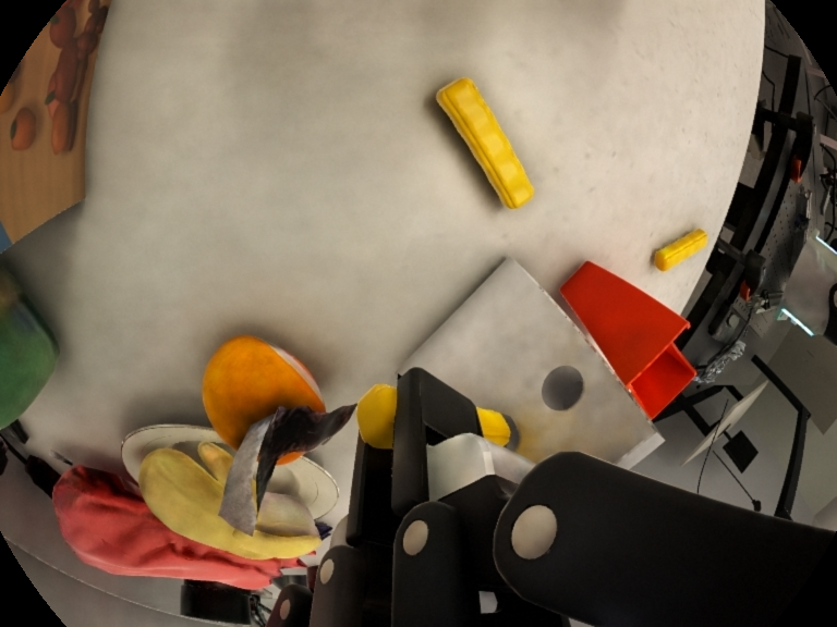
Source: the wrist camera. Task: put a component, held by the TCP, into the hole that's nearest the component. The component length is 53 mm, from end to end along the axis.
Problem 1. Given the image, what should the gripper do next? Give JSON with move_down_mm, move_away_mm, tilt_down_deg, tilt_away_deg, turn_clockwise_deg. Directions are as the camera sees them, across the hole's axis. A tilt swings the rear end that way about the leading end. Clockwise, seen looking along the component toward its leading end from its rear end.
{"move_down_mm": 1.3, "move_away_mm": -1.7, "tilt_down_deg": -5, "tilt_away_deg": 7, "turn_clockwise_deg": 0}
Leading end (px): [494, 432]
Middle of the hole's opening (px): [499, 437]
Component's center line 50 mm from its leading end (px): [379, 414]
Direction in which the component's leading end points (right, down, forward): [0.69, 0.34, 0.64]
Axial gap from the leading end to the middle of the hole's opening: 1.1 mm
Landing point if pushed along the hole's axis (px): [496, 432]
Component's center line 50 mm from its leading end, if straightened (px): [372, 390]
